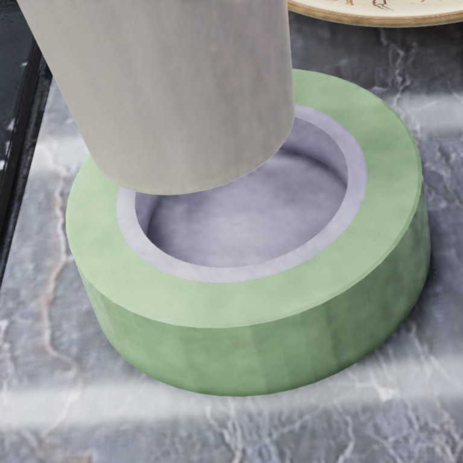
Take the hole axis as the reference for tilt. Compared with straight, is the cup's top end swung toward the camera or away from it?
The top end is swung away from the camera.

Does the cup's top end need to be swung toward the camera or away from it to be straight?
The top end needs to be swung toward the camera.

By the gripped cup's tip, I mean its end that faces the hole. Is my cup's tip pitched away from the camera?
No.

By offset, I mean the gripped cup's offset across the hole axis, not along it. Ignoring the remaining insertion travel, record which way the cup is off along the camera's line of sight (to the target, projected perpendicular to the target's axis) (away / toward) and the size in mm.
Away, 7.6 mm

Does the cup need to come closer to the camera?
Yes.

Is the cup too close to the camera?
No.

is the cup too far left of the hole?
yes

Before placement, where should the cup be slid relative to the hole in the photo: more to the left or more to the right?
It should be slid more to the right.

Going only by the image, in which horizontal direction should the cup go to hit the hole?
Rightward
